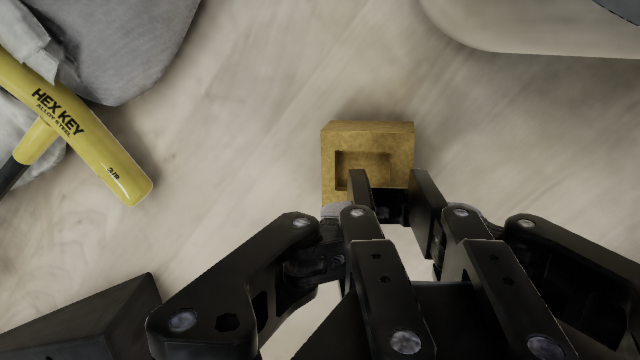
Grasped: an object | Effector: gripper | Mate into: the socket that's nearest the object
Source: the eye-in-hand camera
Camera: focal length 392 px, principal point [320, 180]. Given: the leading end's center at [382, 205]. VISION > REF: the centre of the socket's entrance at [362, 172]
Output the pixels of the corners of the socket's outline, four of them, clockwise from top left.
[334, 150], [391, 151], [389, 193], [334, 191]
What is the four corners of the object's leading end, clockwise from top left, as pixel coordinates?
[357, 186], [408, 186], [407, 223], [356, 223]
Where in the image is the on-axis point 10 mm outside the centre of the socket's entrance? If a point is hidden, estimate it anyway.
[359, 178]
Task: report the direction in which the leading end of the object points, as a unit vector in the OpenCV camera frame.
[-0.02, -0.12, 0.99]
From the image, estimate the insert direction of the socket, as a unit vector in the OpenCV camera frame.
[0.20, -0.31, 0.93]
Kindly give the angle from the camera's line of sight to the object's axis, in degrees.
14°
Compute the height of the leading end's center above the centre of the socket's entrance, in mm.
14 mm
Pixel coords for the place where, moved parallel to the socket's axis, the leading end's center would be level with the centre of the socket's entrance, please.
[384, 194]
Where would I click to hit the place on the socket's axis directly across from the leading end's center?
[359, 181]
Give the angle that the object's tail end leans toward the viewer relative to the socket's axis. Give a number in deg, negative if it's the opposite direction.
14
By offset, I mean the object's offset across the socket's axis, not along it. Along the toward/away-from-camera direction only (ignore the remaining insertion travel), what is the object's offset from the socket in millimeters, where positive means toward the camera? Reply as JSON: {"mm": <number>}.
{"mm": -9}
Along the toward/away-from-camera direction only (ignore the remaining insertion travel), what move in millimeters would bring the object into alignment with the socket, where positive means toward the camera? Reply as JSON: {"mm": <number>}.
{"mm": 9}
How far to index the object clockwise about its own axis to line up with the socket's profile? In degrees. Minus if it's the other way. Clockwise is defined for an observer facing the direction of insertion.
-1
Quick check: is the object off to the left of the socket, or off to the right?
It's off to the right.
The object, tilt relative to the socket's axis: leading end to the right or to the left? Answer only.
left
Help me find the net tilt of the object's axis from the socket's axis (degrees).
17°
